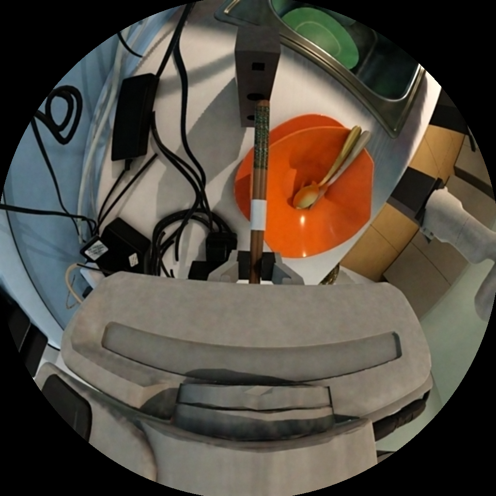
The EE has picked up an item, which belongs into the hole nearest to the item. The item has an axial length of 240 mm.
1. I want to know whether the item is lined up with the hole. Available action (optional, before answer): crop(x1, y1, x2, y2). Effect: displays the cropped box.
crop(220, 60, 320, 160)
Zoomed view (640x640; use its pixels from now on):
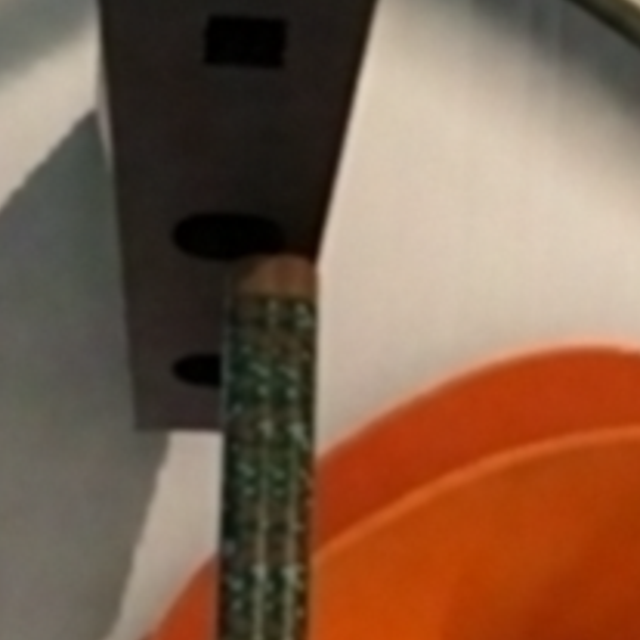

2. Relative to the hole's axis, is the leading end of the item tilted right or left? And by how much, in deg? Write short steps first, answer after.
Leading end at [273, 272]
50 mm back along its center line: [264, 544]
If it were straight, that would be at [265, 563]
The difference has a component of 2.5 px left
At about 7.53 px/mm, that's 2.5 / 7.53 = 0.3 mm
Its rear end leans asin(0.3 / 50) = 0° that way
Answer: 0°

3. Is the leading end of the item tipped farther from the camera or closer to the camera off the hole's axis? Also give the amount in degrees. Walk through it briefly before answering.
If it were straight, the item would be seen about 55° from end-on
It's seen about 48° from end-on
Its rear end leans 55 - 48 = 7° closer to the camera, so its leading end points farther from the camera
Answer: 7° farther

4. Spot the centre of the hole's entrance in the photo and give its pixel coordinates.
[229, 238]

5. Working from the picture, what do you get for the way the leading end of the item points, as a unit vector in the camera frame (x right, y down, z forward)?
[0.05, -0.99, -0.10]

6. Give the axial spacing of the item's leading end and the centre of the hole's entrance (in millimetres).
5.4

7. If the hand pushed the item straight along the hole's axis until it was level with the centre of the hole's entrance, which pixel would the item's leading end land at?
[274, 246]
